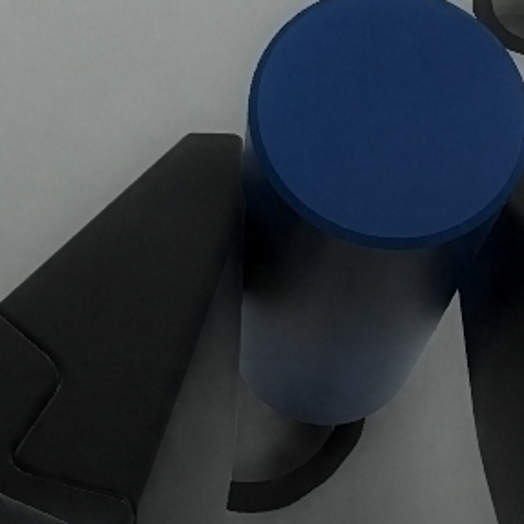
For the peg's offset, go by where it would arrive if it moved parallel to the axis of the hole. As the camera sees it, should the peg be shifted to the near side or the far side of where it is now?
the near side
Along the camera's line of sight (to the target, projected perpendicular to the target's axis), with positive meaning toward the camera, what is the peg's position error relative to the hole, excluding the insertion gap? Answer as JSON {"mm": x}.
{"mm": -4}
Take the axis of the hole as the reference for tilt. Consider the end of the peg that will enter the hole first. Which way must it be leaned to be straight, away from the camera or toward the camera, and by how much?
Toward the camera, 4°
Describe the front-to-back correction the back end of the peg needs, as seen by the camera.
Leaning away from the camera
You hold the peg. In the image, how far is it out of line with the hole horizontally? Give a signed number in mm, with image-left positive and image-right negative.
-6 mm
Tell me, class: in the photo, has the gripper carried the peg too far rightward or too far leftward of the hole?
It has carried it too far rightward.
